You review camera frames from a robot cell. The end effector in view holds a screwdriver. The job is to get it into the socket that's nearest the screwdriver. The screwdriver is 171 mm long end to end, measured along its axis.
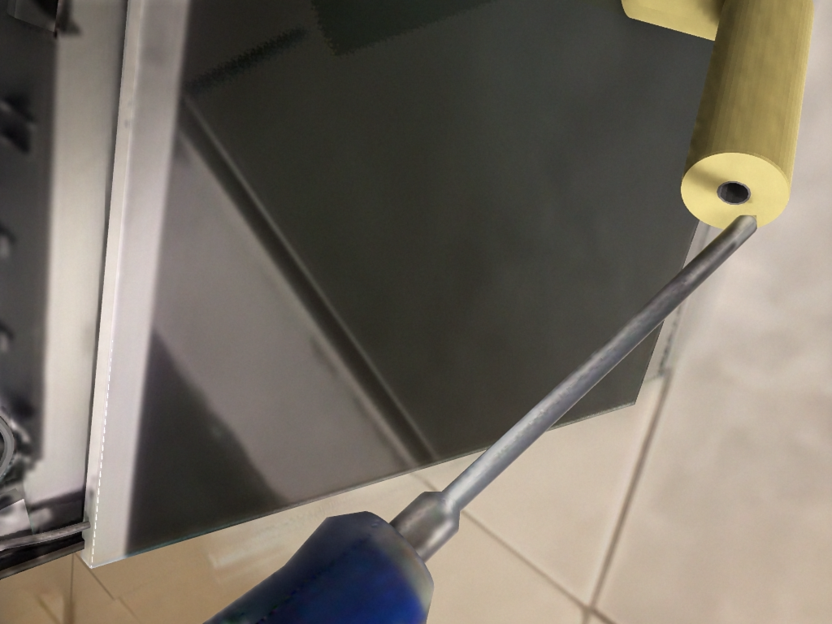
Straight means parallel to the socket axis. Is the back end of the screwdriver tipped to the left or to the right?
left

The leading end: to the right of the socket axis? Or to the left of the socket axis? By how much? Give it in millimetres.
right, 4.2 mm

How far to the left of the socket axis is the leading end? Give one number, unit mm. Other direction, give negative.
-4.2

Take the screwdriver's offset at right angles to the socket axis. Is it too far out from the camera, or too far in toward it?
Too far out from the camera, 2.2 mm.

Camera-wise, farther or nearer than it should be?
Farther
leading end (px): (756, 214)
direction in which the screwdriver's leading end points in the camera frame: [0.69, -0.57, 0.44]
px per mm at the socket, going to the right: 6.1
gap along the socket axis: 2.3 mm
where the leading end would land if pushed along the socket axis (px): (757, 205)
